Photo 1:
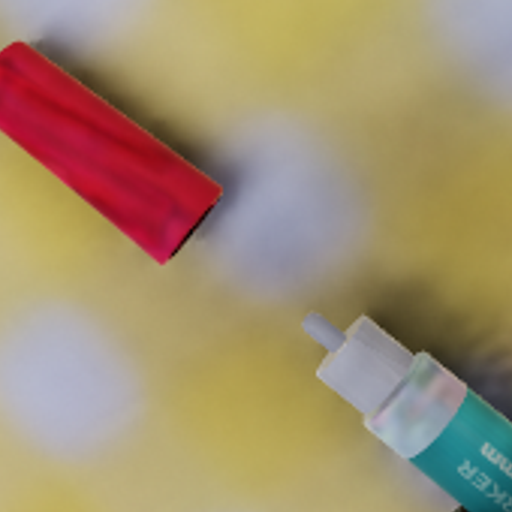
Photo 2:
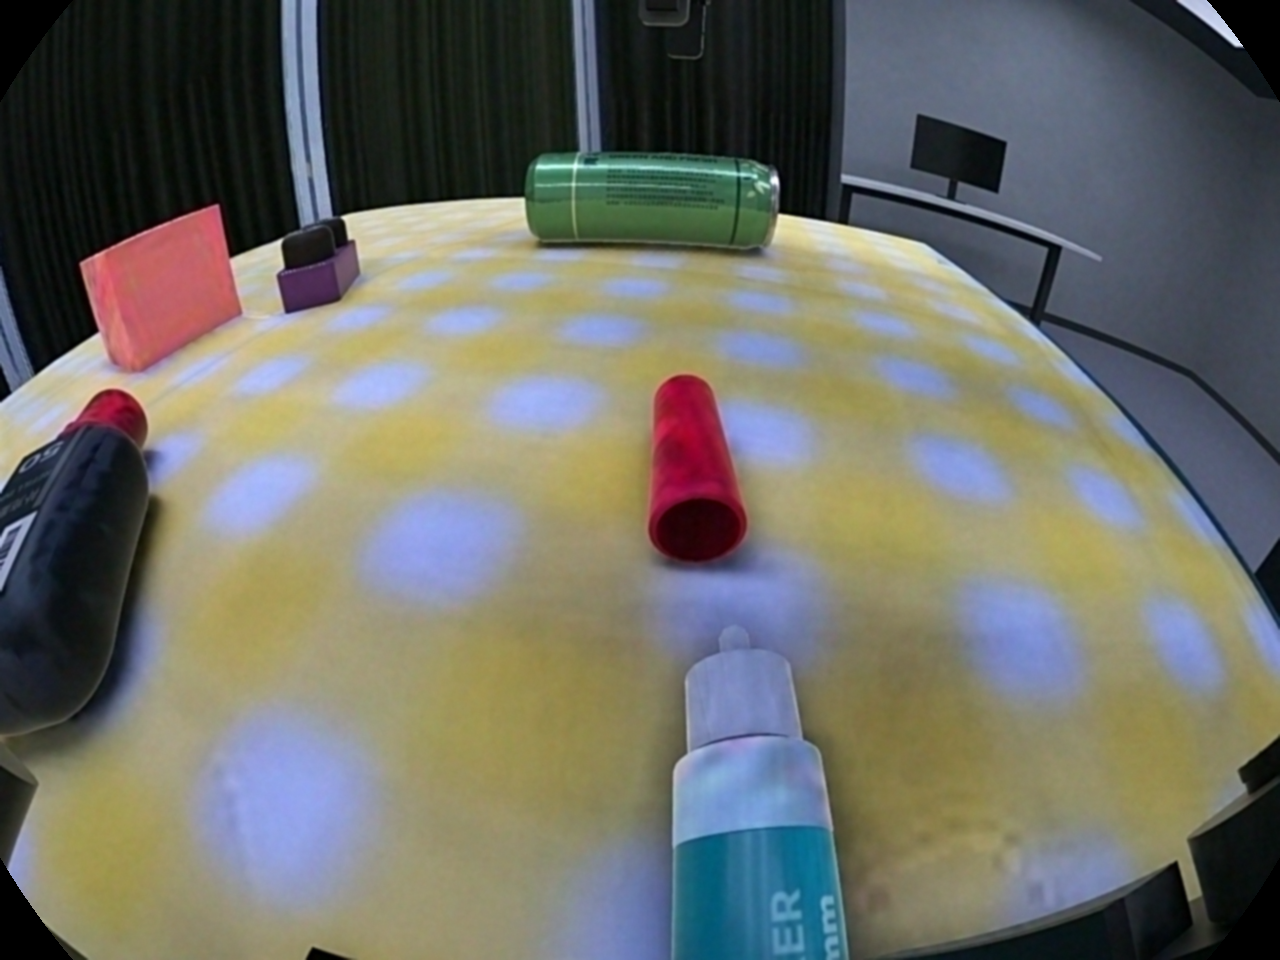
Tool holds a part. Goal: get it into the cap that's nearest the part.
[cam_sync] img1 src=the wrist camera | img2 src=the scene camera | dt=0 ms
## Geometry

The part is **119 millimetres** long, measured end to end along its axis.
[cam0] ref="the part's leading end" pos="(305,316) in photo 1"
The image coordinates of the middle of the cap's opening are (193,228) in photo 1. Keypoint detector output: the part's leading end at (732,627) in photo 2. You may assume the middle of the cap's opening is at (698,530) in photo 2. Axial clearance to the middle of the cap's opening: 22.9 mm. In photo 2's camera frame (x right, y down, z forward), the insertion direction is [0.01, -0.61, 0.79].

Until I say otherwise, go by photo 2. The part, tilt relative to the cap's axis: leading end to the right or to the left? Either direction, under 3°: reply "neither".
neither
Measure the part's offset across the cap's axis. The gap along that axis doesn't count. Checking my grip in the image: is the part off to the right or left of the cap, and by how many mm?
Right, 3 mm
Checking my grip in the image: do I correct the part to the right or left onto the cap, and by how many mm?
Left, 3 mm
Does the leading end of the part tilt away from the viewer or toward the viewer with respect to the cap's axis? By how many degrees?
0°
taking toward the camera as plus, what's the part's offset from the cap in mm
+4 mm
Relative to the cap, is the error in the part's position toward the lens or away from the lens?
Toward the lens
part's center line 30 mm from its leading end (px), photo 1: (447,432)
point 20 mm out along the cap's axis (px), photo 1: (289,303)
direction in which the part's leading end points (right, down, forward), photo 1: [-0.78, -0.62, -0.08]
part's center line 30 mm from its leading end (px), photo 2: (756,869)
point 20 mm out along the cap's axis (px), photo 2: (708,631)
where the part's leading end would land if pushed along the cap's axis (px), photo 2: (715,508)
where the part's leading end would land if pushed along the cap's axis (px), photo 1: (191,227)
